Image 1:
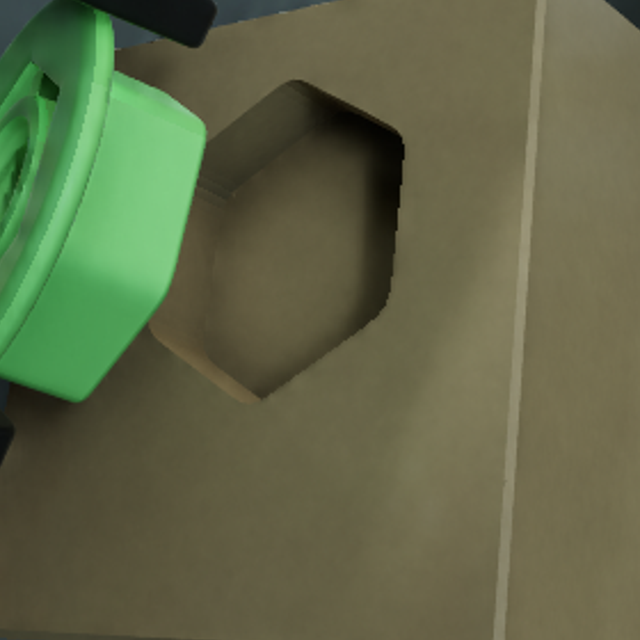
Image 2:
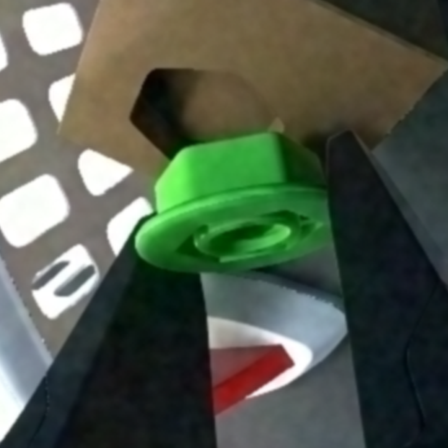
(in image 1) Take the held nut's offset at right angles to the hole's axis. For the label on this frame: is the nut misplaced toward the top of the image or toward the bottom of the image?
Bottom
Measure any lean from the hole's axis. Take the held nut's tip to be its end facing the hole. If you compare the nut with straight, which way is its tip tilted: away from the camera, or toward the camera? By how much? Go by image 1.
Toward the camera, 22.5 degrees
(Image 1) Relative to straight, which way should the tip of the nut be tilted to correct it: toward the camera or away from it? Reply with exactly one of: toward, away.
away
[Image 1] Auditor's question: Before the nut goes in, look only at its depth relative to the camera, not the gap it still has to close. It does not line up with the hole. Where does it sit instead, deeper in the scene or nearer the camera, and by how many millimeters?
Deeper in the scene, 4.6 mm
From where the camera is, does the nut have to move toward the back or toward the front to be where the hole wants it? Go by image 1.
front
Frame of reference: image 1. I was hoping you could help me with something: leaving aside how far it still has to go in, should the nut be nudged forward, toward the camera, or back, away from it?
forward
